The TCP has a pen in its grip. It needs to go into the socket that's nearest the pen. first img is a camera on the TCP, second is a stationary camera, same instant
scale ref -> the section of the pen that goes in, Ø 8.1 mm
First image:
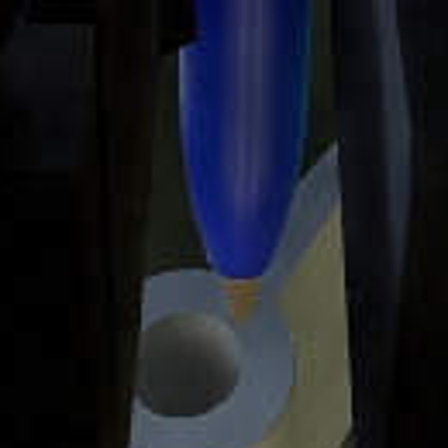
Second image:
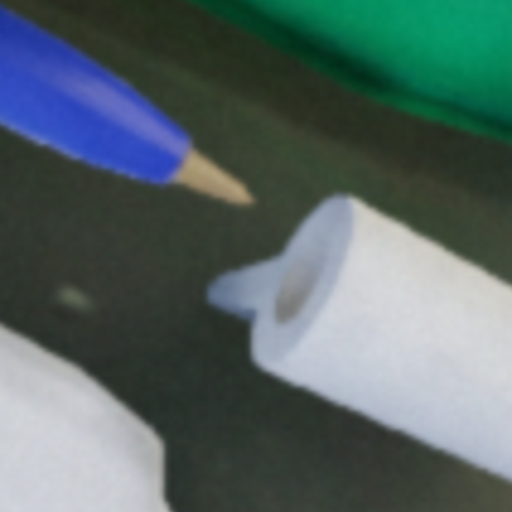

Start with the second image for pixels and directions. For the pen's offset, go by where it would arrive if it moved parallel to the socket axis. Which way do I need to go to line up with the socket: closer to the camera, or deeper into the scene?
Closer to the camera.

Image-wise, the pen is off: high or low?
High

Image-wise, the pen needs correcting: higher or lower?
Lower

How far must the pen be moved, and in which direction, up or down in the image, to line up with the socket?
4.1 mm down
